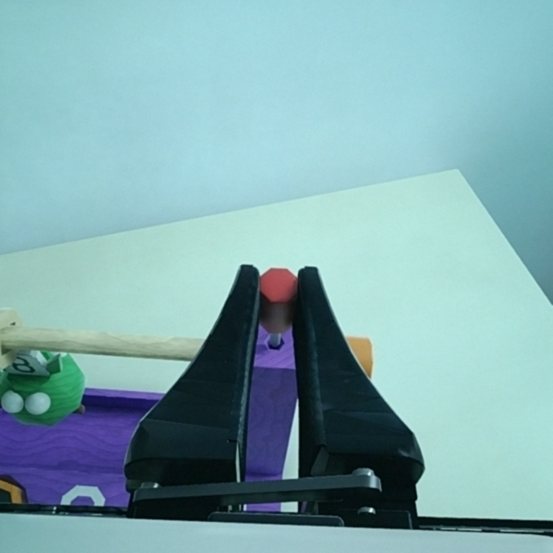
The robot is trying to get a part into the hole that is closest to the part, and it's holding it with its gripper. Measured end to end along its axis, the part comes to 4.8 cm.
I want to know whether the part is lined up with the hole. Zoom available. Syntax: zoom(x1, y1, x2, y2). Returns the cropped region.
zoom(220, 290, 320, 390)
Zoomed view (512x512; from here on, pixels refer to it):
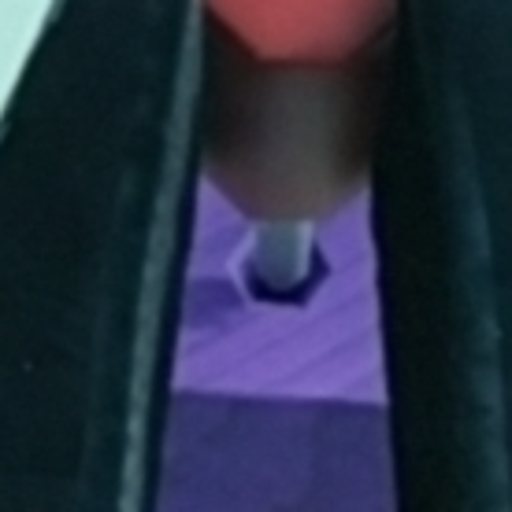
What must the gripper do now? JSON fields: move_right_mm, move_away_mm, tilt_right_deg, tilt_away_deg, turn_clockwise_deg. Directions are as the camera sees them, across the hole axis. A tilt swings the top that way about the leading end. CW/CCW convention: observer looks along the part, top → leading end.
{"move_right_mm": -0.3, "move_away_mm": 1.8, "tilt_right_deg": 0, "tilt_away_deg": 4, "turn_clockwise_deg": 0}
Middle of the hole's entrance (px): (277, 267)
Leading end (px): (280, 277)
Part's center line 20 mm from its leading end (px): (287, 165)
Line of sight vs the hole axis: 27 deg
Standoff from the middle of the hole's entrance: 1.7 mm
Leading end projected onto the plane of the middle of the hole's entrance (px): (279, 287)
